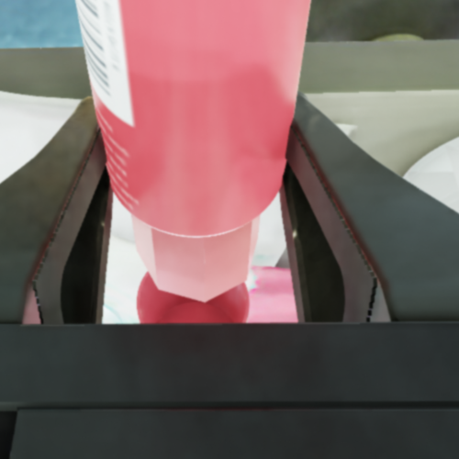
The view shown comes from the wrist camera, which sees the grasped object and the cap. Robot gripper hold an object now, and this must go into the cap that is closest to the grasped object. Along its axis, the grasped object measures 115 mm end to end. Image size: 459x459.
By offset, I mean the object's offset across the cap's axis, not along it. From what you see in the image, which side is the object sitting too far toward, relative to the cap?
The right
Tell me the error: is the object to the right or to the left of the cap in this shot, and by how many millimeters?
To the right, 2.1 millimeters
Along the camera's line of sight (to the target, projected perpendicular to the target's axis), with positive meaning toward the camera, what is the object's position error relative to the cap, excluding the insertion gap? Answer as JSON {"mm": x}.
{"mm": 11.3}
